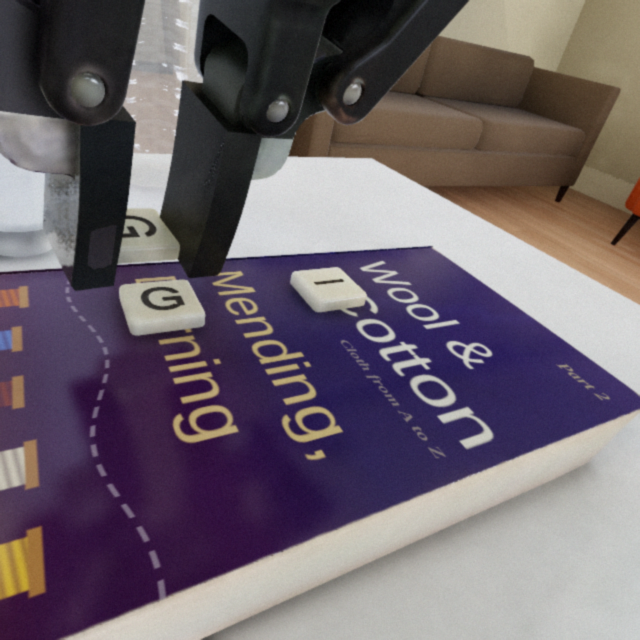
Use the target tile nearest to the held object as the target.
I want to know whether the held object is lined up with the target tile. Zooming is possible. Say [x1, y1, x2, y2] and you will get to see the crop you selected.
[40, 180, 280, 420]
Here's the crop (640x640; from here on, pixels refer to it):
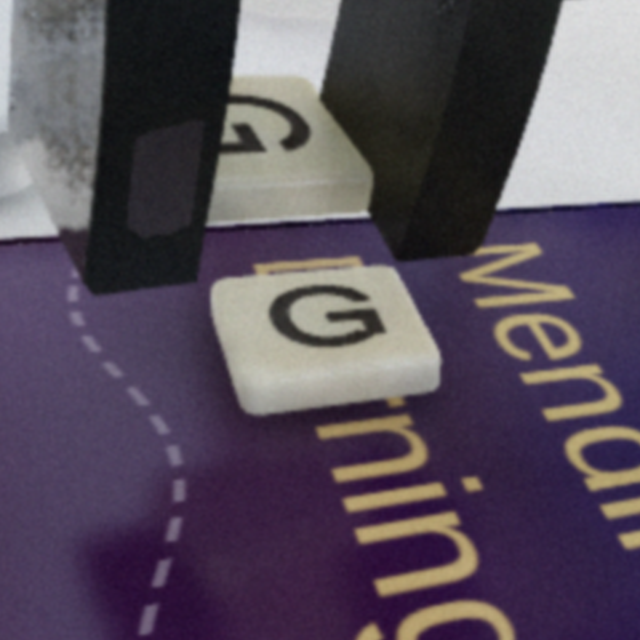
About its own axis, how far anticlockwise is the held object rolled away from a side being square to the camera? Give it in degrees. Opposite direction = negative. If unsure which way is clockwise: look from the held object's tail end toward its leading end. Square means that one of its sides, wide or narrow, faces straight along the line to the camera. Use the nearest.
20
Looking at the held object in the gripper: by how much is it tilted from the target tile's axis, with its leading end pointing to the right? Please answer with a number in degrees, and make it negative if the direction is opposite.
-6
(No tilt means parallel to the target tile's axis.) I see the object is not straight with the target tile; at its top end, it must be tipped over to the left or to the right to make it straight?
It must be tipped to the left.
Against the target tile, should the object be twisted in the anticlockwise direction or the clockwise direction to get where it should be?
clockwise
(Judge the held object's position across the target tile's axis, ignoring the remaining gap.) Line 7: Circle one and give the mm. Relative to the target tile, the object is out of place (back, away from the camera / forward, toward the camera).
Back, away from the camera, 3 mm
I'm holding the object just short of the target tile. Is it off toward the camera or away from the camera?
It's off away from the camera.
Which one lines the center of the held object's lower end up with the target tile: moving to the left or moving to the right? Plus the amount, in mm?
right, 8 mm
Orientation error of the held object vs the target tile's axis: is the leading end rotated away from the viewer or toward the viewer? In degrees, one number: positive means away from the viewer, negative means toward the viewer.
5
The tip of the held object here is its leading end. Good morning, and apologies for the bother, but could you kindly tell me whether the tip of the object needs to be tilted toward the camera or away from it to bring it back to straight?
Toward
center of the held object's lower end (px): (240, 163)
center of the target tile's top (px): (324, 315)
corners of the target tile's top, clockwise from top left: (206, 275), (395, 260), (446, 356), (240, 381)
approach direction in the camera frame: [-0.19, 0.82, 0.55]
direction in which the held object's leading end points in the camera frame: [-0.31, 0.76, 0.57]
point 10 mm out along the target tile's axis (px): (324, 229)
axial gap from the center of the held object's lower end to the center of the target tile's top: 15 mm
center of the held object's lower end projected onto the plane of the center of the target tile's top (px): (245, 299)
